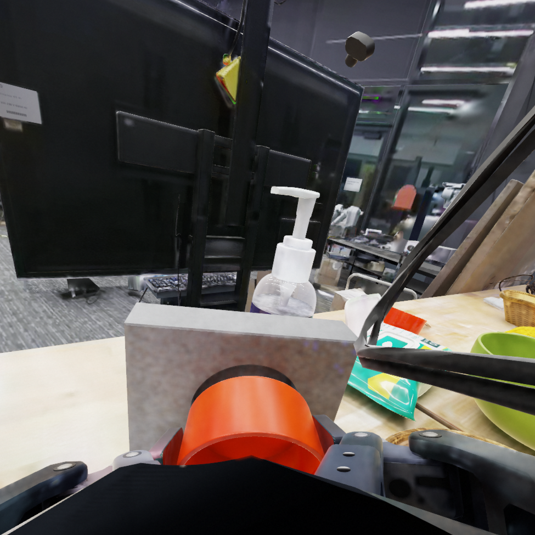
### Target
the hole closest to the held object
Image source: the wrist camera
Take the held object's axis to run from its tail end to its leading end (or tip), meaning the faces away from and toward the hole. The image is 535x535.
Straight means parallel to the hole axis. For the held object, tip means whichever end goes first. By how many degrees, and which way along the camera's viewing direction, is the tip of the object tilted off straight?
4.4° toward the camera
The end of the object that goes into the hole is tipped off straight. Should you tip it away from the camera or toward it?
away
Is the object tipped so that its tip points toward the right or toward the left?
Its tip points toward the right.
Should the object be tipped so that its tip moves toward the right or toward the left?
Its tip should move toward the left.
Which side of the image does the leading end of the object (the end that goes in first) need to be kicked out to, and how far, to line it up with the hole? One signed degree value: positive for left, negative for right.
5.4°
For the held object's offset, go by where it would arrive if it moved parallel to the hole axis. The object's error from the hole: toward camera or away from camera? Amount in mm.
Toward camera, 9 mm.
